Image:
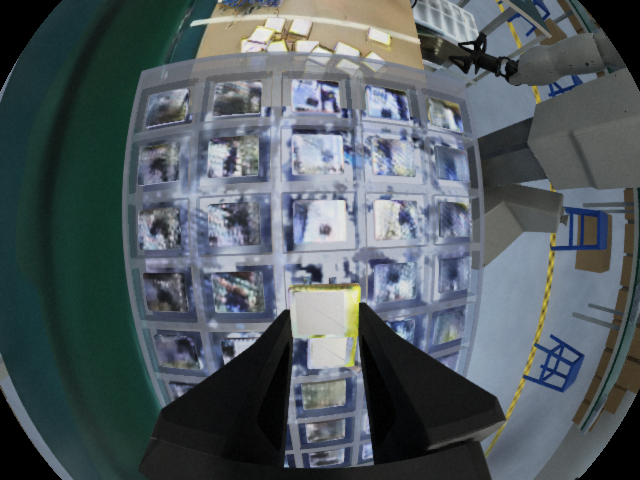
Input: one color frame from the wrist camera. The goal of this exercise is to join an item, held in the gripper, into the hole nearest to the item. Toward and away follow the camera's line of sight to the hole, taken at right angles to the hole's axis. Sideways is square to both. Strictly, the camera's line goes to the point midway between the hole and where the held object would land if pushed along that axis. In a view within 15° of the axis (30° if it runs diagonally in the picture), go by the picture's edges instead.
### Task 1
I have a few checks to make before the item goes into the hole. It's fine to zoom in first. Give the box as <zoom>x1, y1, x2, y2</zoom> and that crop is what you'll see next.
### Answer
<zoom>200, 180, 390, 370</zoom>
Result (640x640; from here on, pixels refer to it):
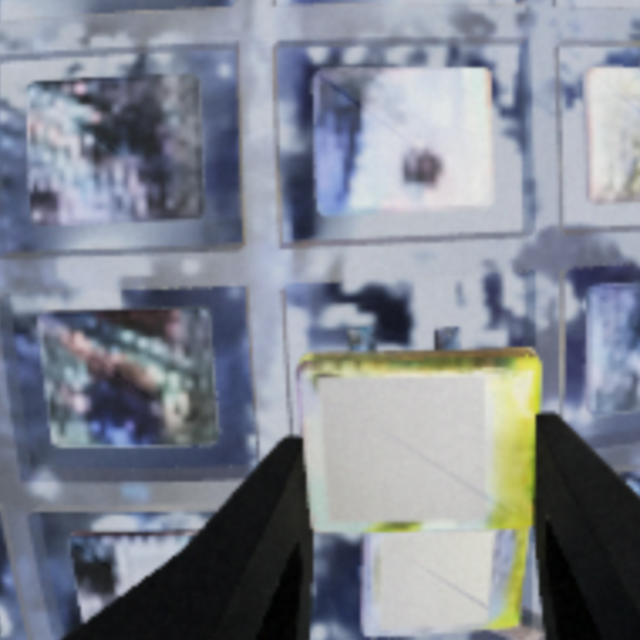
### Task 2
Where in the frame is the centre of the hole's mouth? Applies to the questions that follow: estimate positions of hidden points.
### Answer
(414, 376)
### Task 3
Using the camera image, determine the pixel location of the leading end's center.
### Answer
(420, 436)
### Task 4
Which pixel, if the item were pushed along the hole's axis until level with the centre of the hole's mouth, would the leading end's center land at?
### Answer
(387, 372)
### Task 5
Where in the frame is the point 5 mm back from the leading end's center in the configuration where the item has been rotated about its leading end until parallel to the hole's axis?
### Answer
(426, 448)
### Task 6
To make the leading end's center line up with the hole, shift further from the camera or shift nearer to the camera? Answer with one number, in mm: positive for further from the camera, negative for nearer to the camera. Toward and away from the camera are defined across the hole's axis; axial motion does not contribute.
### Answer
3.2
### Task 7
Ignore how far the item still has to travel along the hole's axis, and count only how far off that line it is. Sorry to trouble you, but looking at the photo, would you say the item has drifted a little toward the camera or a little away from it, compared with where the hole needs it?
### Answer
toward
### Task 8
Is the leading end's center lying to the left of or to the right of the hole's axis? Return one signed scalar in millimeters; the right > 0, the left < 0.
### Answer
-3.9
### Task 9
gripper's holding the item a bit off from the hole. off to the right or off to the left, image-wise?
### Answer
to the left
